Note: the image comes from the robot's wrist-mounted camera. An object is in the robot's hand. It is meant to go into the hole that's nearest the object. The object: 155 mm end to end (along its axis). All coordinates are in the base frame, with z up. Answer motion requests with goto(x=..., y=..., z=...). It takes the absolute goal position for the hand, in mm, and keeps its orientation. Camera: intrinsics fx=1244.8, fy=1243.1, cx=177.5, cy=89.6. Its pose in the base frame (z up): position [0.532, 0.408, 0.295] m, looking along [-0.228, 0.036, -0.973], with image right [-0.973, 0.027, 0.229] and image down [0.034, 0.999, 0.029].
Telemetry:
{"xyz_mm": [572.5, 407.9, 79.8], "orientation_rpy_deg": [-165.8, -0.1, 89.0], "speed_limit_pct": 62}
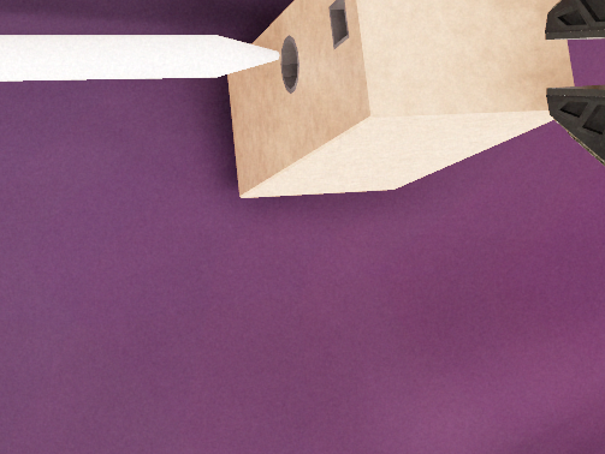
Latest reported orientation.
[-165.8, -0.1, 89.0]
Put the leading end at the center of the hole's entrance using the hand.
goto(x=572.2, y=409.7, z=86.2)
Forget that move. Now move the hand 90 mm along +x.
goto(x=662.5, y=407.9, z=79.8)
